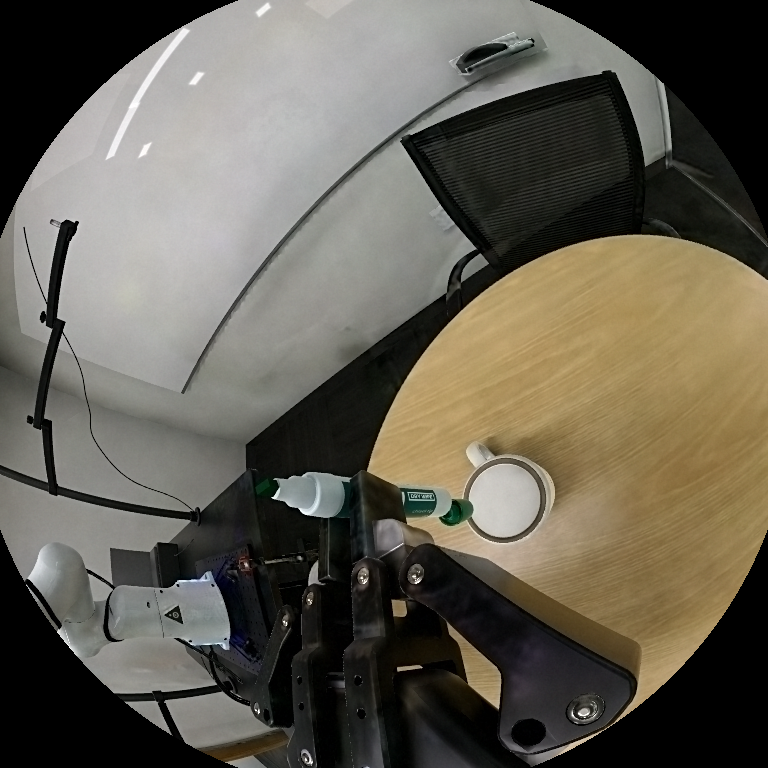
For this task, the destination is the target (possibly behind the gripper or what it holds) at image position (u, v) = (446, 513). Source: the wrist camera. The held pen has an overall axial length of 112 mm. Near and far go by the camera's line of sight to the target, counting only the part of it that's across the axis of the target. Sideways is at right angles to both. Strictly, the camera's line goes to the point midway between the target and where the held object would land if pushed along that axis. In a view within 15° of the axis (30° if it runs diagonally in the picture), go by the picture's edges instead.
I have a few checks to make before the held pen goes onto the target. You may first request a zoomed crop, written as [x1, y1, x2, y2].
[390, 460, 490, 560]
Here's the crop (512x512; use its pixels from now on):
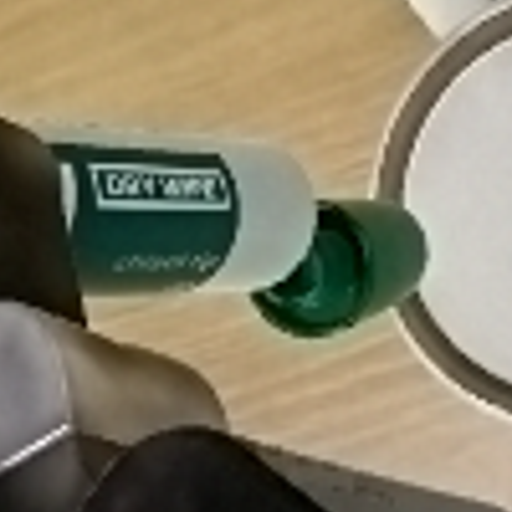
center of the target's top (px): [289, 273]
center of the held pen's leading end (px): [249, 214]
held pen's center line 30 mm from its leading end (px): [102, 212]
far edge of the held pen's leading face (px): [184, 225]
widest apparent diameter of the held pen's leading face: 151 px
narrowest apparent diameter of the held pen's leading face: 133 px
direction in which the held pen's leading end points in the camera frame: [0.65, 0.34, 0.68]
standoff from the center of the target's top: 0.0139 m
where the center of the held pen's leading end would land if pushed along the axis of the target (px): [301, 207]
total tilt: 4 deg
